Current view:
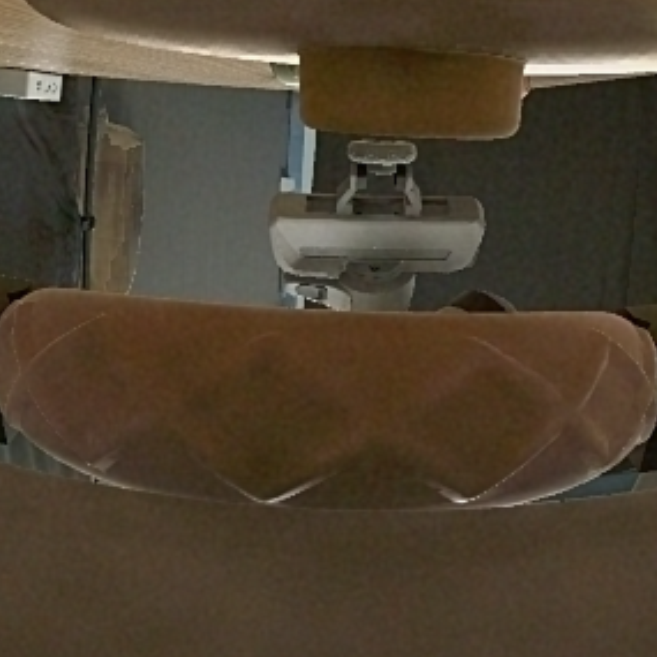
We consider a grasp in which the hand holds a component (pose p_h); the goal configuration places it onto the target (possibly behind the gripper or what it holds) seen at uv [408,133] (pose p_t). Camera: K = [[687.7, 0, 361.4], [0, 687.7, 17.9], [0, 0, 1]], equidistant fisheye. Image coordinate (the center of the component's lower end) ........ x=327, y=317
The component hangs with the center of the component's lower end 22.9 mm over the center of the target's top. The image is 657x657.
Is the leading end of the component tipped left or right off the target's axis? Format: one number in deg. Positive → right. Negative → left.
-1

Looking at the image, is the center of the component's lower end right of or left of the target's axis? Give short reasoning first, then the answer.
Leading end at x=327, y=317, target at x=408, y=133
Gap along the axis ≈ 22.9 mm
Pushed straight on, it lands at x=337, y=129
Its miss has a component of 71.2 px left
Scale that way ≈ 8.53 px/mm
Offset = 71.2 / 8.53 = 8.3 mm
Final answer: left

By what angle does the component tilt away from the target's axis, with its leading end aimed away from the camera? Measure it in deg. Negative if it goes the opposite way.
19

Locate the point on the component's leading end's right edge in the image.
x=610, y=313

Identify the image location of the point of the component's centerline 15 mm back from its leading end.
x=323, y=437

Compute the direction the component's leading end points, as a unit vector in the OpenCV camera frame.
[0.03, -0.90, 0.44]

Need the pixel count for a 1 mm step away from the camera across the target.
0.5

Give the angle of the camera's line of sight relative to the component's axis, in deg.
89

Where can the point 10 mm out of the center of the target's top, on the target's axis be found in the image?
x=403, y=217

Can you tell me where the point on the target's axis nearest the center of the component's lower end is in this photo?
x=397, y=321
